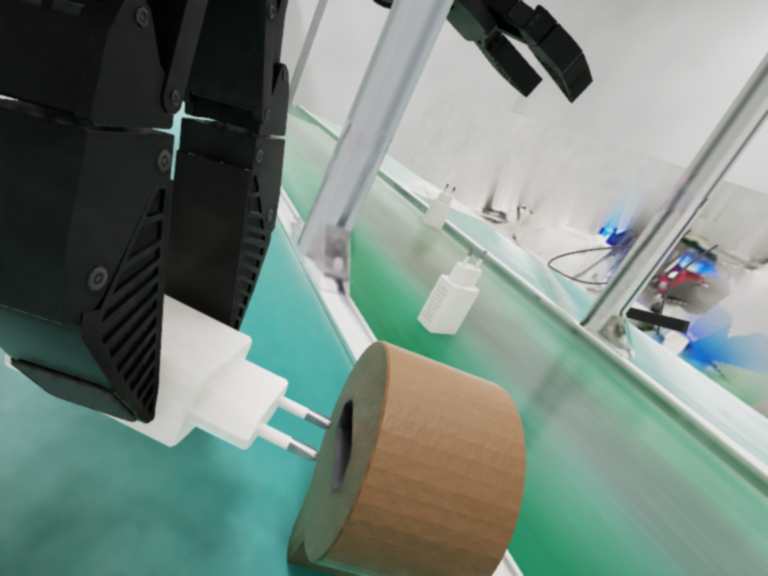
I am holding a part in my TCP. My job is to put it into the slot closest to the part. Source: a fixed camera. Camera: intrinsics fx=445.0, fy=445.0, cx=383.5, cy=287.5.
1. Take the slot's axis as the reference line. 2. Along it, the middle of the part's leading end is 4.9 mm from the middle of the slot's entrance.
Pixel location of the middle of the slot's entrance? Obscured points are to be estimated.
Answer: (343, 440)
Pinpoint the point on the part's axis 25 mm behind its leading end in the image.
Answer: (252, 404)
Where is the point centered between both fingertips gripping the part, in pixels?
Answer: (156, 370)
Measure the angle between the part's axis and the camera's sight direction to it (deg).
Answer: 88
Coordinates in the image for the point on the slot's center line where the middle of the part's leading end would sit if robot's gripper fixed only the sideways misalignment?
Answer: (328, 435)
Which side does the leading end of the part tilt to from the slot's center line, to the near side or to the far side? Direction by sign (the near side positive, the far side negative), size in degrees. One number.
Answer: +10
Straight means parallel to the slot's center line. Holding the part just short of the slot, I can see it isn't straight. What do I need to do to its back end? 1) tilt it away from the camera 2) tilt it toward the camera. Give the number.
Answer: 2
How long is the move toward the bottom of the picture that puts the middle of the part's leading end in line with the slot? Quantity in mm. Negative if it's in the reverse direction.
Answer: -2
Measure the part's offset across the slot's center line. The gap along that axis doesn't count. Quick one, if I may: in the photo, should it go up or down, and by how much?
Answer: Up, 2 mm
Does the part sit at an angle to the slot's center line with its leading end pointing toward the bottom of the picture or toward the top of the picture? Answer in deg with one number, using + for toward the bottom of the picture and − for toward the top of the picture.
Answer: +8
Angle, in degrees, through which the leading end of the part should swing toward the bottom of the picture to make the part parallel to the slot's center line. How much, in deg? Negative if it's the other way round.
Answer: -8
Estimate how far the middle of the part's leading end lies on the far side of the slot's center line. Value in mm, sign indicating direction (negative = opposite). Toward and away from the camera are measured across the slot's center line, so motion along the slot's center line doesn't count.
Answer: +2
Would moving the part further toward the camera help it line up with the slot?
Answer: Yes
